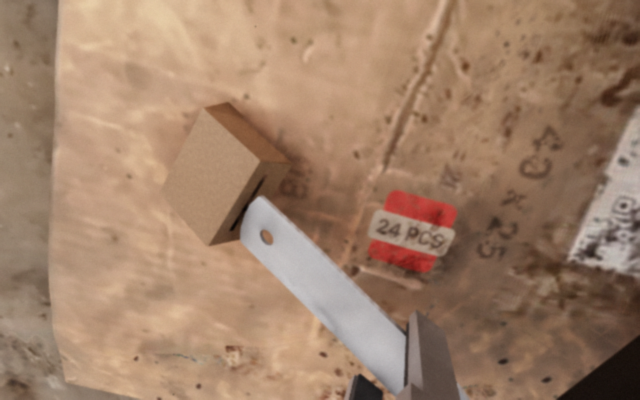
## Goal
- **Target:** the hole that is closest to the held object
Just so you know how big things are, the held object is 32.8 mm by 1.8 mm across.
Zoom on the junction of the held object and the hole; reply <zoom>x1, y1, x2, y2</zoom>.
<zoom>110, 40, 470, 400</zoom>
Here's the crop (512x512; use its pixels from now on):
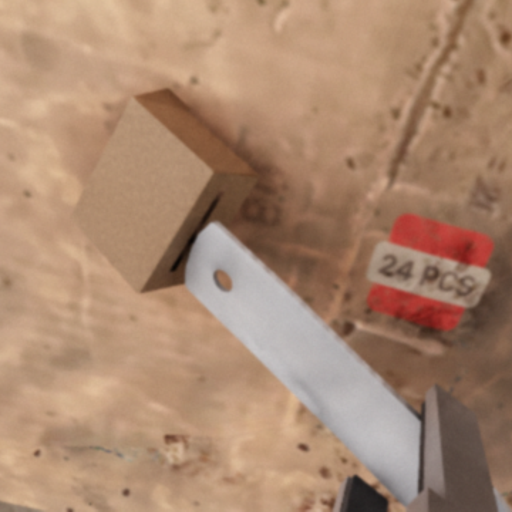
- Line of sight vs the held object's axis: 69°
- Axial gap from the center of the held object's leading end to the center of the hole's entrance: 3.2 mm
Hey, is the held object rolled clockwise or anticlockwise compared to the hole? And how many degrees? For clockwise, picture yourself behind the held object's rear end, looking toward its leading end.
Anticlockwise, 20°
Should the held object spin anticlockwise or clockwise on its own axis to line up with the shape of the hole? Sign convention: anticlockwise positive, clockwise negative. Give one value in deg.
-20
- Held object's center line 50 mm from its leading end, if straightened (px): (301, 357)
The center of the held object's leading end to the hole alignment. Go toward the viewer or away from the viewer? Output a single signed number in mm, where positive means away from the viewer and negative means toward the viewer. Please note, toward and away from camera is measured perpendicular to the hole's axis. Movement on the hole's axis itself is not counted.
-0.1
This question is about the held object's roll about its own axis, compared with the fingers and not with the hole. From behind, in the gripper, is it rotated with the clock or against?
against
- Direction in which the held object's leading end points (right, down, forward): [-0.72, -0.65, 0.24]
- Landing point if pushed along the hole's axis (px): (187, 241)
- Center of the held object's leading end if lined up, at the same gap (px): (202, 239)
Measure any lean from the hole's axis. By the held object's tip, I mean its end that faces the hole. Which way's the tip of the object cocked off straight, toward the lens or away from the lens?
Toward
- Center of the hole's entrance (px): (196, 233)
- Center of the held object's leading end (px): (193, 247)
